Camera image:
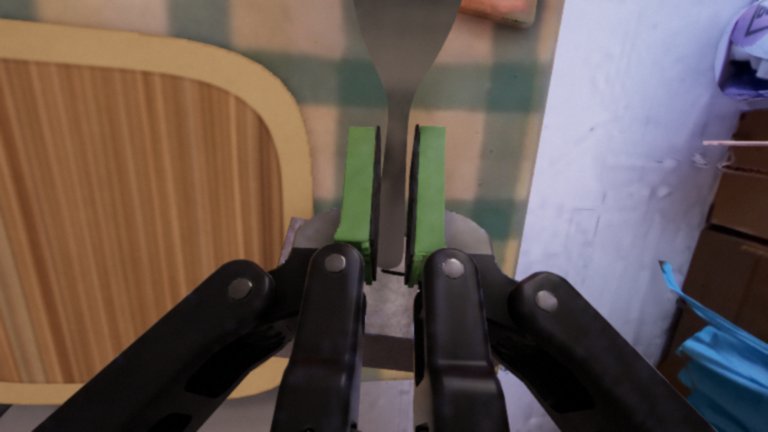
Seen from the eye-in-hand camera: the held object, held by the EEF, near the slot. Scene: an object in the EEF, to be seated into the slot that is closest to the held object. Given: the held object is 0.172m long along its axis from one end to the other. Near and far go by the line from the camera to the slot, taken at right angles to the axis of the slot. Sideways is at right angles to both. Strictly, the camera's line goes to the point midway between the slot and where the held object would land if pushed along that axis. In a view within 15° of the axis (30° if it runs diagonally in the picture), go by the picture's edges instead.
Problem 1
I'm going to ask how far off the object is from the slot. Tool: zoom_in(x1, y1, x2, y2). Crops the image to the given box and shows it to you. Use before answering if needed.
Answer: zoom_in(320, 160, 450, 290)
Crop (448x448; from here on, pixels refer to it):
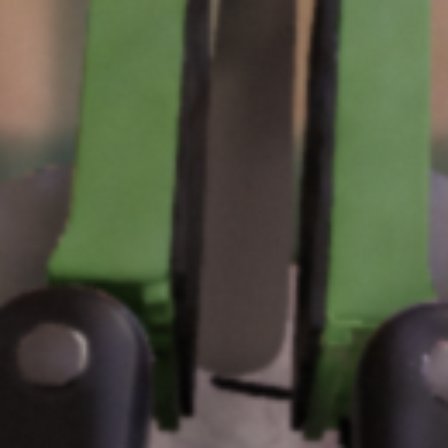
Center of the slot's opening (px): (261, 390)
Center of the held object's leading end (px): (228, 374)
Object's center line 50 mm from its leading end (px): (242, 196)
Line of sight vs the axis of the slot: 36°
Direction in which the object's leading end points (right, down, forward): [-0.03, 0.55, 0.84]
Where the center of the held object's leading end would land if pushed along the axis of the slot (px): (223, 385)
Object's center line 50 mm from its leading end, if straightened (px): (328, 151)

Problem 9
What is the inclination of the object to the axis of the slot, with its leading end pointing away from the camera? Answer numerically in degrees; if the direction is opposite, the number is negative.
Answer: +14

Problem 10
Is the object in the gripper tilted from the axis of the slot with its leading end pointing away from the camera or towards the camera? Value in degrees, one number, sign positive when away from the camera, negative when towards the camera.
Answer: +14

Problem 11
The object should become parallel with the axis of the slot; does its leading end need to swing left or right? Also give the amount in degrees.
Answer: Left, 8°
